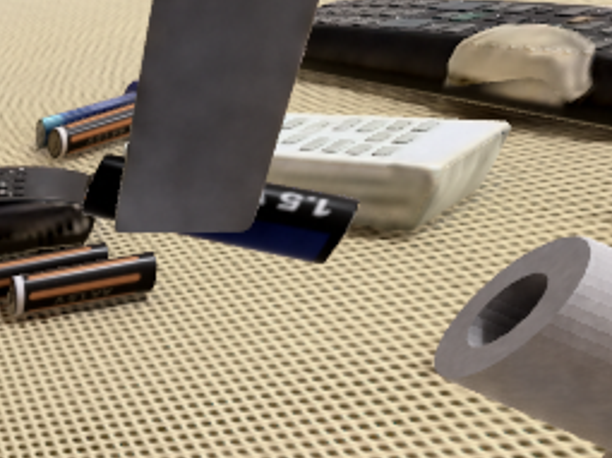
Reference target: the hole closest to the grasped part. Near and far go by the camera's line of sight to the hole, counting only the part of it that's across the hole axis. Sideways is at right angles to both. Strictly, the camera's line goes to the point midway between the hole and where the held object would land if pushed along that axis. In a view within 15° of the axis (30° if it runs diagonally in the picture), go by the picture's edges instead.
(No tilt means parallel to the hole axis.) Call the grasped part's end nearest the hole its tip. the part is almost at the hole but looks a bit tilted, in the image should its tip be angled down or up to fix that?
its tip should be angled down.
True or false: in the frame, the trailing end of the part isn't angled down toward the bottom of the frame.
False
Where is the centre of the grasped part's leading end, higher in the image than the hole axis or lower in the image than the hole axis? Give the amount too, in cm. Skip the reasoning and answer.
Higher, 0.1 cm
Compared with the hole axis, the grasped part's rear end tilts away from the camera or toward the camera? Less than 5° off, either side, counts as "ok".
Away
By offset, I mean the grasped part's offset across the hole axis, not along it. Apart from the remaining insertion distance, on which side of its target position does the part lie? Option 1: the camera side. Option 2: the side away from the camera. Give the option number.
2
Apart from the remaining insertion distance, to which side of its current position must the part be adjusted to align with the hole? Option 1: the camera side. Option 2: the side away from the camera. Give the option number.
1
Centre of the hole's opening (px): (505, 310)
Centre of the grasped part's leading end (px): (343, 233)
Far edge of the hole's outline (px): (488, 302)
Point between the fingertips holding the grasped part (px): (192, 191)
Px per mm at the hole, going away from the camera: 3.2
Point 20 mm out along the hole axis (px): (394, 263)
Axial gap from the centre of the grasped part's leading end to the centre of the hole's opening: 3.0 cm
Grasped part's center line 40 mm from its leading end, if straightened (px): (132, 144)
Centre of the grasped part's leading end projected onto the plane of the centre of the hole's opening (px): (505, 301)
